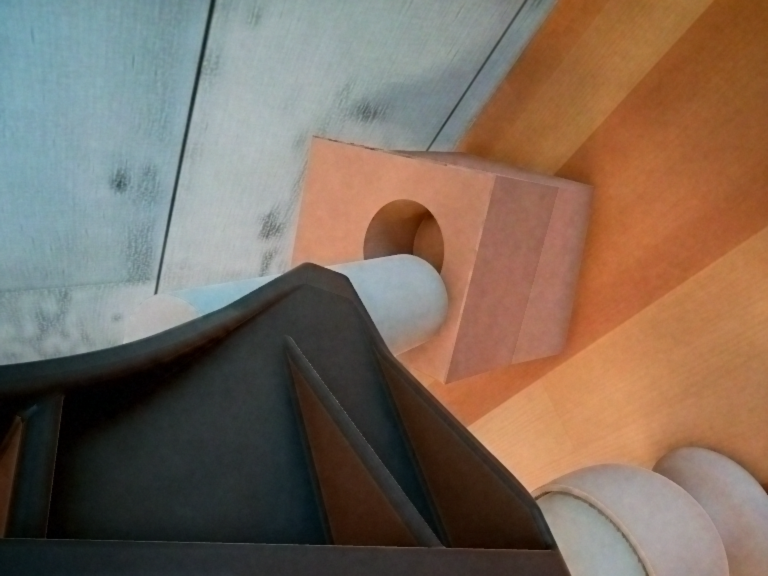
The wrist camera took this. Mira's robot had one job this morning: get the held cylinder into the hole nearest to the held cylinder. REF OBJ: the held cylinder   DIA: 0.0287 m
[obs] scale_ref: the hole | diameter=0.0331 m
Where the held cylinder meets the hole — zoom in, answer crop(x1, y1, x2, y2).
crop(190, 140, 580, 530)
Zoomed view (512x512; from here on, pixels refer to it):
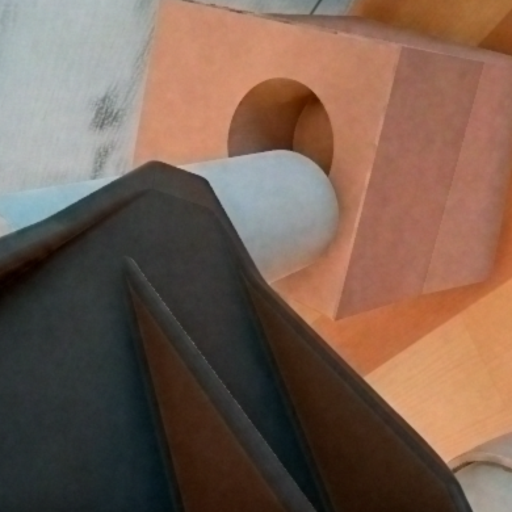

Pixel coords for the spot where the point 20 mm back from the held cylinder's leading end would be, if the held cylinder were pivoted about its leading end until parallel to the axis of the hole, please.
[226, 216]

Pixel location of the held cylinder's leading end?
[283, 210]

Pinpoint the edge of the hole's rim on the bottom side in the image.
[281, 214]

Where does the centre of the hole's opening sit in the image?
[277, 146]

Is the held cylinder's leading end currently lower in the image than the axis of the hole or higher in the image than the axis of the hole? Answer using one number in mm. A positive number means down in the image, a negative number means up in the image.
15

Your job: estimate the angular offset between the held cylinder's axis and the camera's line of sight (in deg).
30°

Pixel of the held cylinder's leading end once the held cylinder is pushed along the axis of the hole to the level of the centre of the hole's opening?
[291, 209]

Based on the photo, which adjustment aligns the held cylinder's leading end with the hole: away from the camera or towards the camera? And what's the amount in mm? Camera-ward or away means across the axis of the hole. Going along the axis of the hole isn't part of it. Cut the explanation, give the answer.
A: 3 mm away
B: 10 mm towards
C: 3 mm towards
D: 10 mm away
A

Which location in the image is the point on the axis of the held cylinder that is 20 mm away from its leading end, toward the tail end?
[239, 223]

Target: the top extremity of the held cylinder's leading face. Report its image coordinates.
[278, 149]

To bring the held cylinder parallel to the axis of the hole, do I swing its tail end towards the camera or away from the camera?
away
